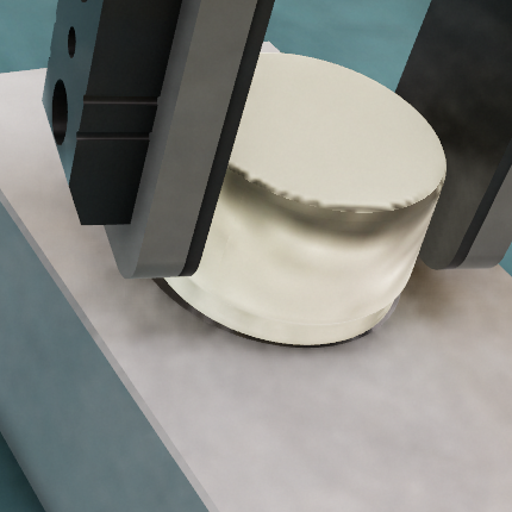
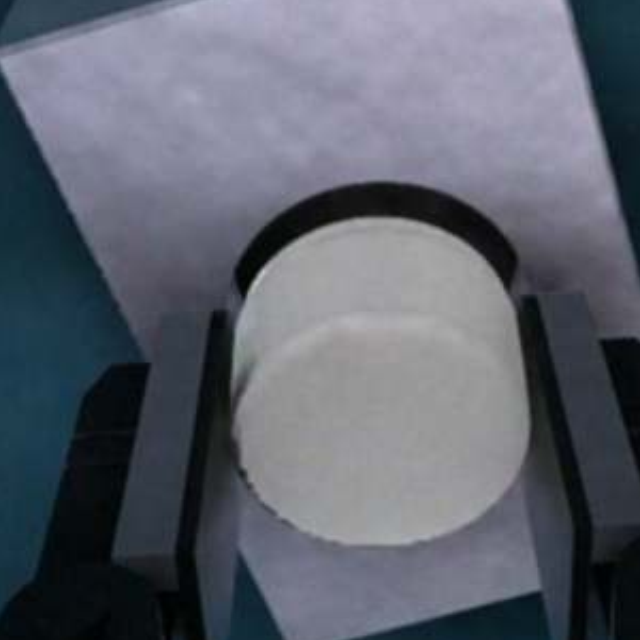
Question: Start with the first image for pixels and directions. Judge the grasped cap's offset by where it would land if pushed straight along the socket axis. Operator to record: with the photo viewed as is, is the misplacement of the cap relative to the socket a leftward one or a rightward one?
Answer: Rightward
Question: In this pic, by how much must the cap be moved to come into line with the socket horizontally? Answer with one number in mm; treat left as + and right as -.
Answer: +0.8 mm
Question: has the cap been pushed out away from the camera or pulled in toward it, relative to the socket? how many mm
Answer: pulled in toward the camera, 1.9 mm
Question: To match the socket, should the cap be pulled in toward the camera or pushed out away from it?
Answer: Pushed out
